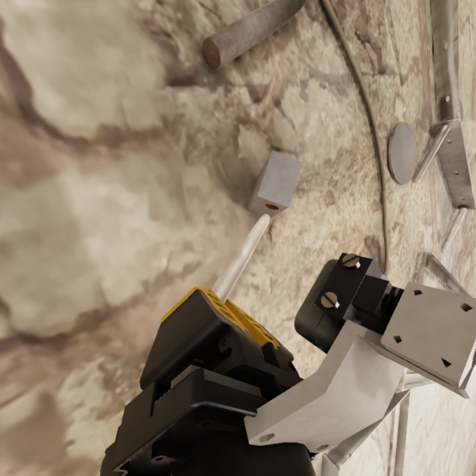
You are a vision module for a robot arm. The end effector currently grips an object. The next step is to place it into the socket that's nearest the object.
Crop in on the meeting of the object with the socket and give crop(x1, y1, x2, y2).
crop(220, 180, 320, 280)
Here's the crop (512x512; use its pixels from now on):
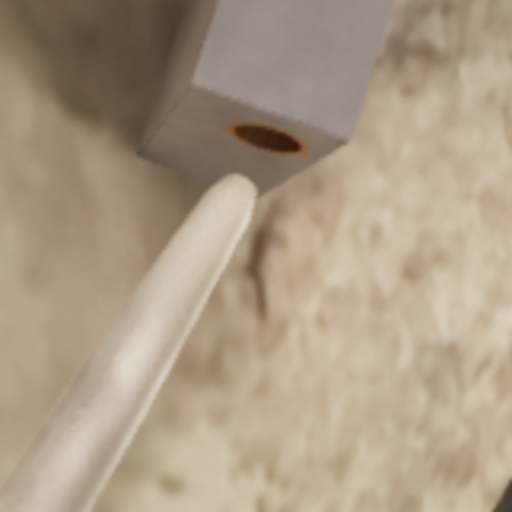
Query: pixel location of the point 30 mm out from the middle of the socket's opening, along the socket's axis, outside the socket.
(216,298)
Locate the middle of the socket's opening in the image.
(267,139)
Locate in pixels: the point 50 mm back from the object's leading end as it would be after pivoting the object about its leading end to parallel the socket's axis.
(157,448)
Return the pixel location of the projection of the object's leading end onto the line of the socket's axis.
(254,180)
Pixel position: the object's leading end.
(242,181)
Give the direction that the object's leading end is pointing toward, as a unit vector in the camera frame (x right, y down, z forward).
[0.53, -0.82, 0.23]
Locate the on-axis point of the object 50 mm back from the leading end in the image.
(95,416)
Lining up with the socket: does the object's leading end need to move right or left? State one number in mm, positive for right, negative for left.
+1.8
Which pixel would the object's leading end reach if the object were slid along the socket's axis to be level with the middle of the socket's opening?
(255,141)
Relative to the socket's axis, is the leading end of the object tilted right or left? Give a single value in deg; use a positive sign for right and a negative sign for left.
+13
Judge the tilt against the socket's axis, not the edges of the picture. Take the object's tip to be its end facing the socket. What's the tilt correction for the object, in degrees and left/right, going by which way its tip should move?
13° left
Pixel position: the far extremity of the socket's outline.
(264,148)
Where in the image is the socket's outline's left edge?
(233,129)
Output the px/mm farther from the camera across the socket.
1.7
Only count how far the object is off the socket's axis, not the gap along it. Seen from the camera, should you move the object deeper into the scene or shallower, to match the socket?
Shallower
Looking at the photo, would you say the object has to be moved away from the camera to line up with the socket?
No
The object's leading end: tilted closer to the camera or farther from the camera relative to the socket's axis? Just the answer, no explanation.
Farther
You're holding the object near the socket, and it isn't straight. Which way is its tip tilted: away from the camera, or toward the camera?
away
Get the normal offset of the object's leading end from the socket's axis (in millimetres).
3.6 mm
